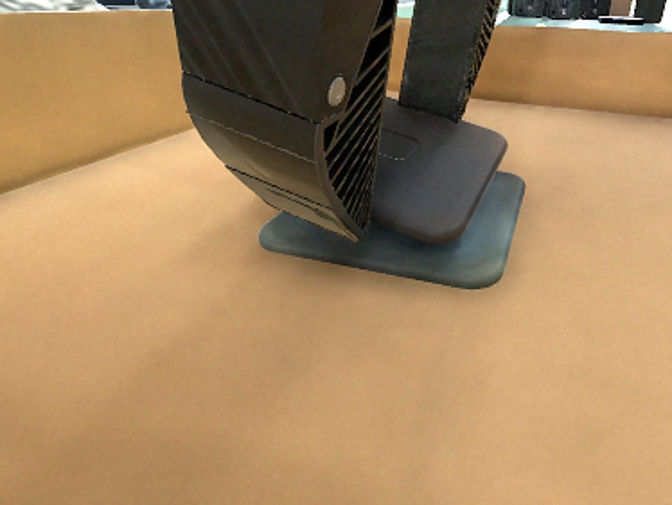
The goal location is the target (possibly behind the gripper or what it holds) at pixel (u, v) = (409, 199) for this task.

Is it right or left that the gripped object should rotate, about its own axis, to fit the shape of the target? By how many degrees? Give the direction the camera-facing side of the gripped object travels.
Right, 3°
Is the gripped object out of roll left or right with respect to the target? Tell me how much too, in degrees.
Left, 3°
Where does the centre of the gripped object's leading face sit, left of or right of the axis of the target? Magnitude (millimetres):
Left, 6.9 mm
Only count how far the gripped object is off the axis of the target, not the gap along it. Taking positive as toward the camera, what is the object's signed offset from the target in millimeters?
-9.6 mm
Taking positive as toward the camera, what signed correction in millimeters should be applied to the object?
+9.6 mm
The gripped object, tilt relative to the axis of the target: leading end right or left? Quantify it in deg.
Left, 8°
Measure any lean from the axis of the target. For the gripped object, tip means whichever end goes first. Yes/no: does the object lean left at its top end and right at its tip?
no
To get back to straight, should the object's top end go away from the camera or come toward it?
Away
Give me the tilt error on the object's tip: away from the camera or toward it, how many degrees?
Away from the camera, 9°
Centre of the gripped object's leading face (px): [388, 150]
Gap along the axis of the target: 14.3 mm
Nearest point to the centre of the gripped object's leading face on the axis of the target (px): [409, 160]
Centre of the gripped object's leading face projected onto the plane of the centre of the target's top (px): [389, 187]
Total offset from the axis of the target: 11.9 mm
